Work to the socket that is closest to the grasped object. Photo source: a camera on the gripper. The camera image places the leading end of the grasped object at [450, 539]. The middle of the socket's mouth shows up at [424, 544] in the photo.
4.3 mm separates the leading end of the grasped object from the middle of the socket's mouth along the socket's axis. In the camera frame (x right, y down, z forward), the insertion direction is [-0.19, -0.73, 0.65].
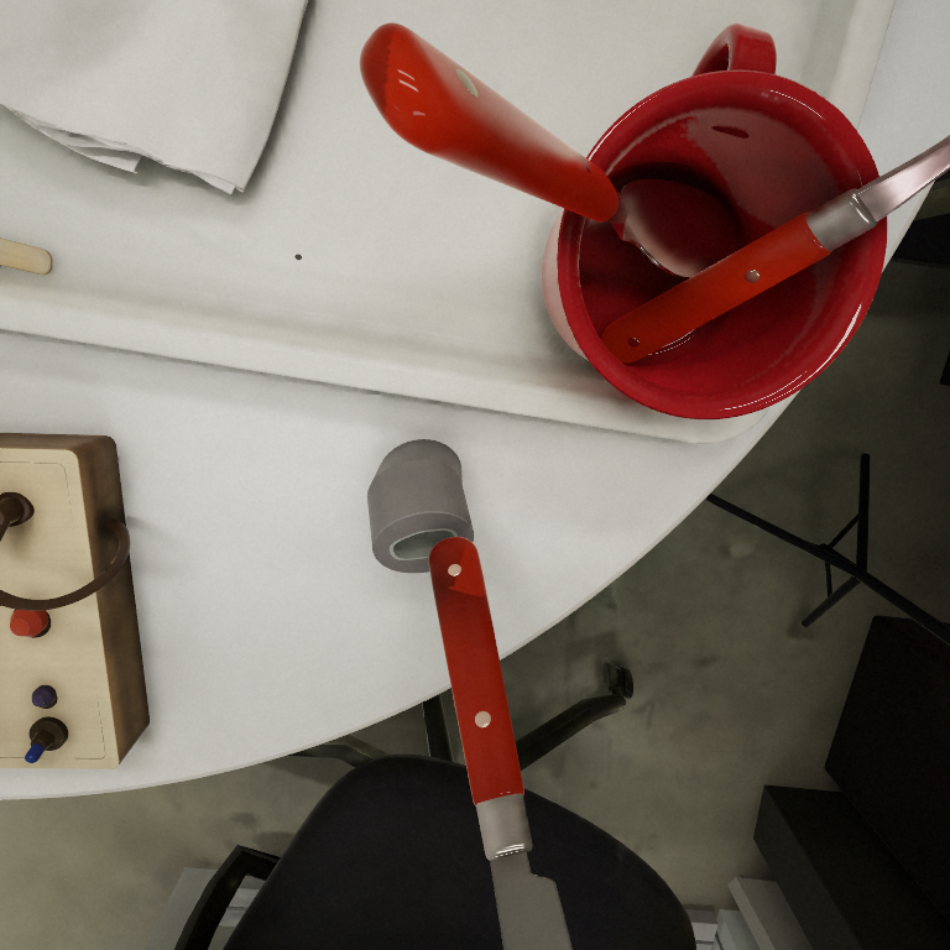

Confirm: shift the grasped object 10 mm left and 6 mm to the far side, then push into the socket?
Yes. It's already straight, so go ahead.
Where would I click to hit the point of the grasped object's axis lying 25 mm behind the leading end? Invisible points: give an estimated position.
[461, 599]
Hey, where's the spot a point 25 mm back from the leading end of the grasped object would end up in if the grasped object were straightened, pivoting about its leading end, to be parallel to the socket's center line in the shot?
[462, 599]
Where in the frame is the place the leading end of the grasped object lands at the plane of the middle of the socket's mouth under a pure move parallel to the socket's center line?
[448, 530]
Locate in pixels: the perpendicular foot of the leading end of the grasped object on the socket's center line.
[425, 554]
